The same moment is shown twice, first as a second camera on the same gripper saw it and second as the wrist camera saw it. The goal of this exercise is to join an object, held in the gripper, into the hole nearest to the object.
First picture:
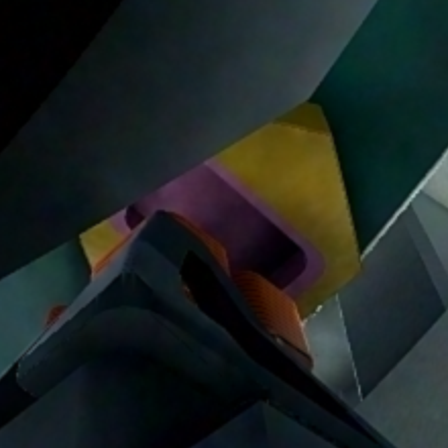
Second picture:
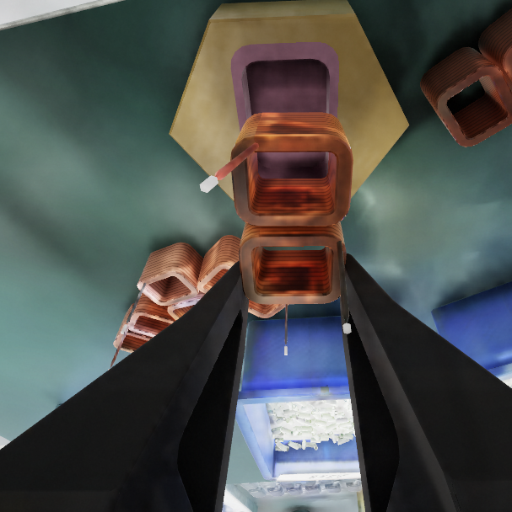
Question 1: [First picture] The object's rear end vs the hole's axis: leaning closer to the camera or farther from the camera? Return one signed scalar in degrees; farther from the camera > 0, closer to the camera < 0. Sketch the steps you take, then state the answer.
Leading end at (197, 293)
10 mm back along its center line: (201, 319)
If it were straight, that would be at (195, 315)
The difference has a component of 4.2 px farther from the camera
At about 3.31 px/mm, that's 4.2 / 3.31 = 1.3 mm
Its rear end leans asin(1.3 / 10) = 7° that way, so its leading end points closer to the camera
So: +7
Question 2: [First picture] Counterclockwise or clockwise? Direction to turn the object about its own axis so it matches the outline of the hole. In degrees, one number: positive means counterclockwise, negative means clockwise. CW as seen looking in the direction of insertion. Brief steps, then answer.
Across its leading end, its midline runs from (156, 325) to (239, 258)
Matched to the hole, that would run from (158, 326) to (238, 257)
So it's rolled about 2° clockwise
So: +2
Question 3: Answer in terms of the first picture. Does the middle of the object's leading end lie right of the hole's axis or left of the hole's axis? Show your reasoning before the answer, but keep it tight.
Leading end at (197, 293), hole at (217, 240)
Gap along the axis ≈ 32.7 mm
Pushed straight in, it lands at (200, 233)
Its miss has a component of 16.7 px left
Scale that way ≈ 3.36 px/mm
Offset = 16.7 / 3.36 = 5.0 mm
So: left
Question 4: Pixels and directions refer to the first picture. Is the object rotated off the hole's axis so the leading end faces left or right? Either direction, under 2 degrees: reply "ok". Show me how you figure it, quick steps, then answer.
Leading end at (197, 293)
10 mm back along its center line: (201, 319)
If it were straight, that would be at (195, 315)
The difference has a component of 5.9 px right
At about 4.08 px/mm, that's 5.9 / 4.08 = 1.4 mm
Its rear end leans asin(1.4 / 10) = 8° that way, so its leading end points left
So: left
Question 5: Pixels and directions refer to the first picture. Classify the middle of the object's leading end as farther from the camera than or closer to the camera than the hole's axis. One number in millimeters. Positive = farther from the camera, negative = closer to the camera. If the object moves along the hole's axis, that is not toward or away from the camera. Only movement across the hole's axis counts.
-2.1
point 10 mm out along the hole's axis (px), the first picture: (217, 257)
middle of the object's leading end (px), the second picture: (293, 192)
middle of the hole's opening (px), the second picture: (288, 130)
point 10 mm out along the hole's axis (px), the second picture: (288, 143)
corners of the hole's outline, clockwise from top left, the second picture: (238, 61), (330, 58), (327, 184), (255, 186)
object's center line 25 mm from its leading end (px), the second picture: (292, 236)
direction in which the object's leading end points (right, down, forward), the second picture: [0.00, -0.45, 0.90]
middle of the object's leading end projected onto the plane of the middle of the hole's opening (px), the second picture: (293, 141)
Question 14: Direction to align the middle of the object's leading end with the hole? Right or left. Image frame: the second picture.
left
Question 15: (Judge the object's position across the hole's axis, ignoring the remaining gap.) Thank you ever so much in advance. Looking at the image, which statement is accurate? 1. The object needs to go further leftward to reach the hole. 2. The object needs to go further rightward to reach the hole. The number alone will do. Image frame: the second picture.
1
